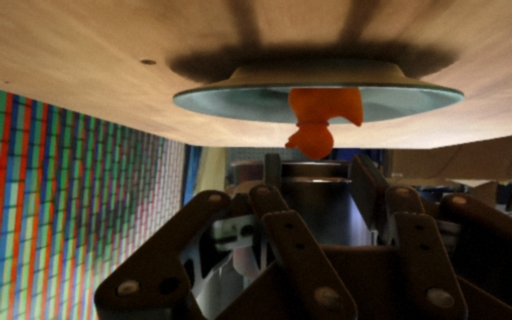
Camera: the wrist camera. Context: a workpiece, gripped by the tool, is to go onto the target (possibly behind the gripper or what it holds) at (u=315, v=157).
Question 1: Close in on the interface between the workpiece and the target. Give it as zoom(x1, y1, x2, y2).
zoom(170, 30, 410, 270)
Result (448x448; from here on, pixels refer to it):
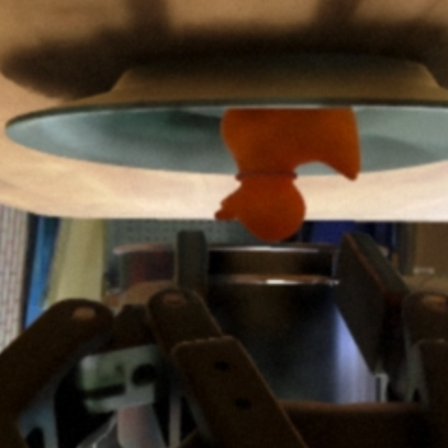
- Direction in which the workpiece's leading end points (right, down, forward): [0.01, -1.00, 0.06]
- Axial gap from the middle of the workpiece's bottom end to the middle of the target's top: 4 mm
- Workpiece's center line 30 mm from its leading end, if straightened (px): (245, 332)
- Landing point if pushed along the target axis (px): (246, 238)
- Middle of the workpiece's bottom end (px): (246, 248)
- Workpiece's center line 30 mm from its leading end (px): (246, 332)

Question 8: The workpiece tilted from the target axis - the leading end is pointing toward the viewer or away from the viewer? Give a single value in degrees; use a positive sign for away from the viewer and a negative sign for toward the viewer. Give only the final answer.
+1
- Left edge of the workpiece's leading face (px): (115, 248)
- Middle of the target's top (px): (271, 238)
